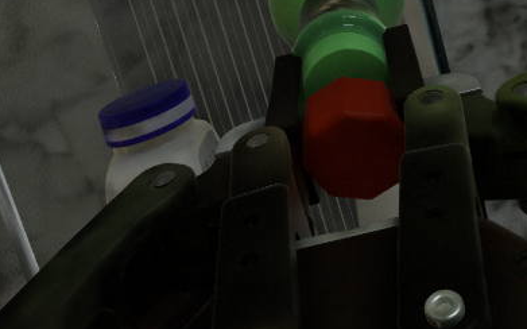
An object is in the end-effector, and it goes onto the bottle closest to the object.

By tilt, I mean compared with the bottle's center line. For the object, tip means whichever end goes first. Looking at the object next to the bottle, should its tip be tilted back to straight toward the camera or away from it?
Its tip should be tilted back away from the camera.

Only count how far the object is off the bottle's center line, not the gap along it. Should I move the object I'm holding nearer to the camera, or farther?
I should move it nearer.
